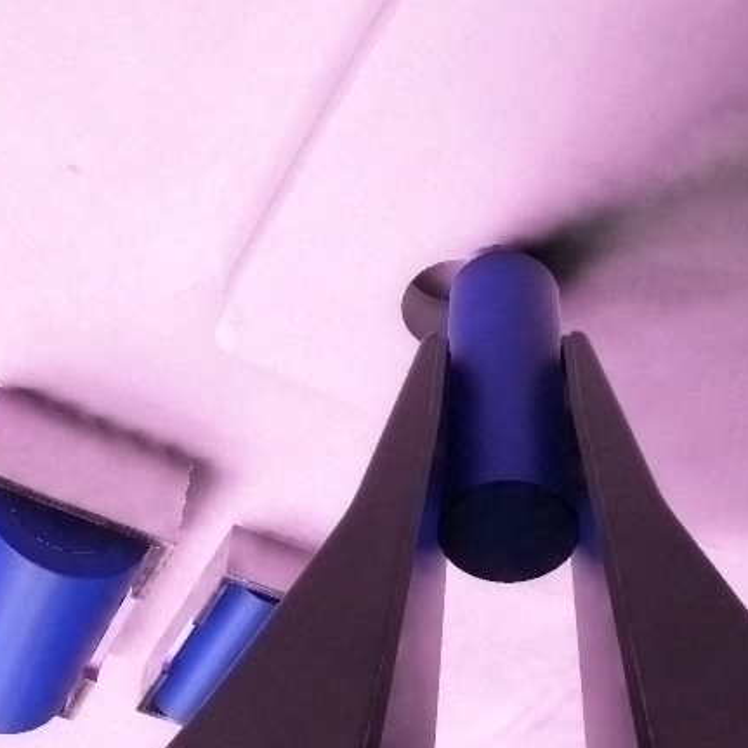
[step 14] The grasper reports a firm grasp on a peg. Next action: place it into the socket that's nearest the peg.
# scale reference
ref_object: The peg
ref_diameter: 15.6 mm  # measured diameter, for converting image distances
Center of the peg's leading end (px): (504, 296)
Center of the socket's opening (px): (459, 308)
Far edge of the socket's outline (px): (464, 353)
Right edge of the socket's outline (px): (517, 303)
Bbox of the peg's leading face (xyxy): [450, 249, 558, 340]
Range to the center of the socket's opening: 16.4 cm
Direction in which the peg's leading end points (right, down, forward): [0.05, -0.59, 0.81]
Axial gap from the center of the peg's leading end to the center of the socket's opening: 3 mm
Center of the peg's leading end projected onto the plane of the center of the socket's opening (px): (503, 285)
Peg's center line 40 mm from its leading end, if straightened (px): (527, 495)

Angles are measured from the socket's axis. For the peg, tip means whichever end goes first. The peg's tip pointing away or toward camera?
away

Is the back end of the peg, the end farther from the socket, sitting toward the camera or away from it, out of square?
Toward the camera

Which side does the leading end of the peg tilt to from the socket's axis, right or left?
Right

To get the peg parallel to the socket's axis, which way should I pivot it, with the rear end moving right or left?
Right

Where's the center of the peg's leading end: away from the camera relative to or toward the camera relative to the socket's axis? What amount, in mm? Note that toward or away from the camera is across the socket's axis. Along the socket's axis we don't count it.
Toward, 3 mm

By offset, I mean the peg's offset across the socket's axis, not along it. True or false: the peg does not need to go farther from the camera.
False
